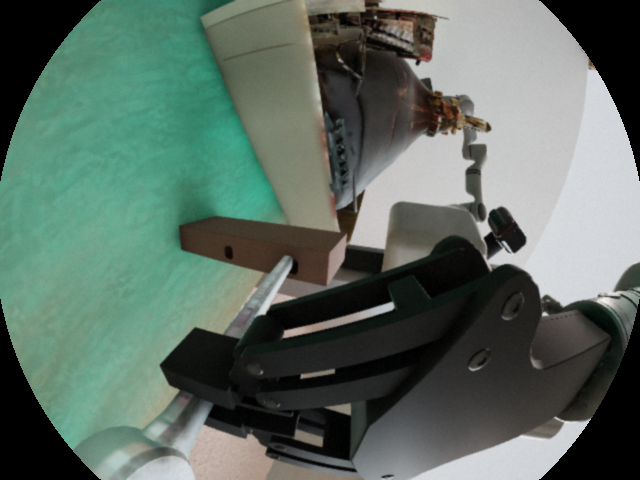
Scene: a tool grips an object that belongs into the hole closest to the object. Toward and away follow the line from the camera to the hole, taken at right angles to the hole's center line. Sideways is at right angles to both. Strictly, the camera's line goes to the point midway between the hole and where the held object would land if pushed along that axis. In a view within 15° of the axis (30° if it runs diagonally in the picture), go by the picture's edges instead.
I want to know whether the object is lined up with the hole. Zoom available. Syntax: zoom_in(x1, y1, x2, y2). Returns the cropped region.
zoom_in(220, 220, 320, 320)
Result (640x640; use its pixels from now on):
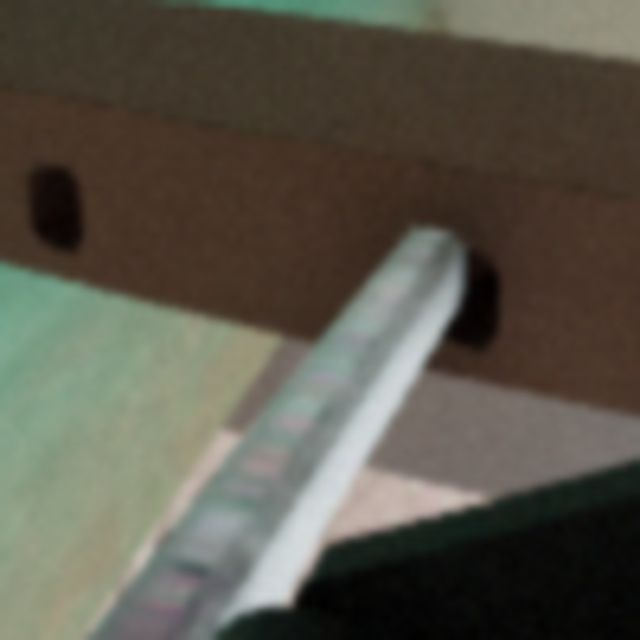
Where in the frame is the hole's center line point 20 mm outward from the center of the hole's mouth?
(377, 368)
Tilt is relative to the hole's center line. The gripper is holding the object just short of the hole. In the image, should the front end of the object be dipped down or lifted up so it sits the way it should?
down
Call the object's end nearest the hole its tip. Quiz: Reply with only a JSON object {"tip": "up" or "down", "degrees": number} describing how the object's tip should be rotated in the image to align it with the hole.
{"tip": "down", "degrees": 7}
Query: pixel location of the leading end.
(434, 267)
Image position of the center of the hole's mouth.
(461, 297)
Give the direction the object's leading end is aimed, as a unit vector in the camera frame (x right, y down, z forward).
[0.09, -0.24, 0.97]
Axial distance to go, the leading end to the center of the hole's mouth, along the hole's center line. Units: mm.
3.8 mm
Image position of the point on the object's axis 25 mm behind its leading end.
(373, 357)
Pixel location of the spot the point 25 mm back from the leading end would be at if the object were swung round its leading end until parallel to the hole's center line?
(318, 356)
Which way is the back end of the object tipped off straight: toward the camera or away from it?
The back end is tipped toward the camera.
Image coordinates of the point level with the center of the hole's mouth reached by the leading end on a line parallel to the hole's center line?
(449, 255)
